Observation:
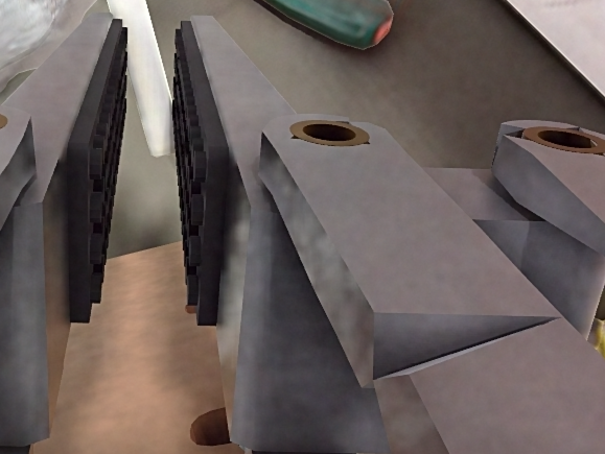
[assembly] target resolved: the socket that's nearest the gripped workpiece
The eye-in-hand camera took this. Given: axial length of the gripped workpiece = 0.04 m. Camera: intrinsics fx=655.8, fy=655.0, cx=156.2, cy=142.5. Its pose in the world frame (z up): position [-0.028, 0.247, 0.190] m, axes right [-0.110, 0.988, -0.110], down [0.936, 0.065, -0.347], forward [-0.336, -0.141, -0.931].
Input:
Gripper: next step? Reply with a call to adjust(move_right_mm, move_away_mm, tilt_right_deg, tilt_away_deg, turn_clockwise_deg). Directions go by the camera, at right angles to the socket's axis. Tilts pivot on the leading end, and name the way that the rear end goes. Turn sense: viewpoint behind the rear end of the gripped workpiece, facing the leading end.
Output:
adjust(0.2, 3.8, 1, 10, 0)
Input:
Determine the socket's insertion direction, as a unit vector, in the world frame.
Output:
[0.85, 0.30, -0.44]
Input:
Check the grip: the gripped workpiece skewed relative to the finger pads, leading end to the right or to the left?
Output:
Right
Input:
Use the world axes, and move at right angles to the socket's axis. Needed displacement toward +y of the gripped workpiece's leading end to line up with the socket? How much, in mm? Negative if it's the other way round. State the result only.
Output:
0
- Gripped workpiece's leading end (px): (167, 151)
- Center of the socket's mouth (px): (208, 303)
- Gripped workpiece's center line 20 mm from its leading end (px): (142, 60)
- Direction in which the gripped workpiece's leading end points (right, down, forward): [0.26, 0.93, 0.26]
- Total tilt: 10.3 deg
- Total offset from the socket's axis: 4 mm
